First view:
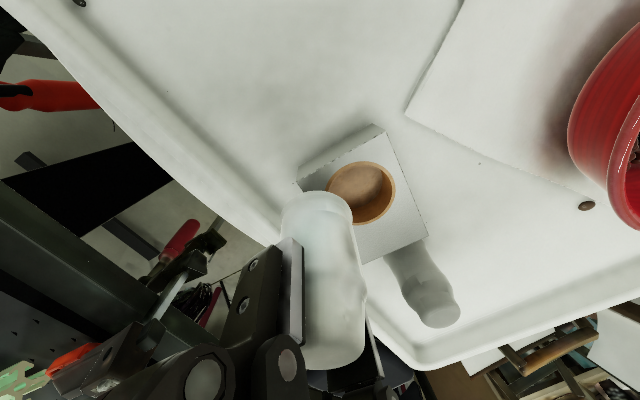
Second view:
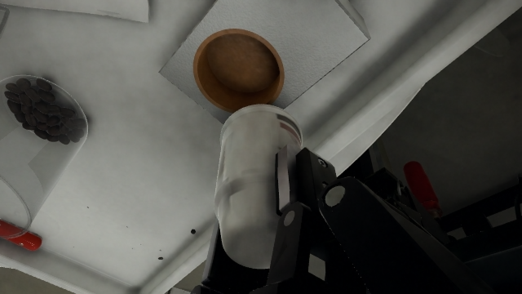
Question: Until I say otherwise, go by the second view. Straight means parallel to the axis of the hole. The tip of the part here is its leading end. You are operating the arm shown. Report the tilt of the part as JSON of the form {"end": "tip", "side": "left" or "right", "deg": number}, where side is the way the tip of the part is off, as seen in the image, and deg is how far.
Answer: {"end": "tip", "side": "left", "deg": 6}

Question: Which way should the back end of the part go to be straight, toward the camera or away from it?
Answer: Away from the camera, by 5°.

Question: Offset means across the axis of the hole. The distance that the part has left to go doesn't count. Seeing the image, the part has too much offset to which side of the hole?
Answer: The right

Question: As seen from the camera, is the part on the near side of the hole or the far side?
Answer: far
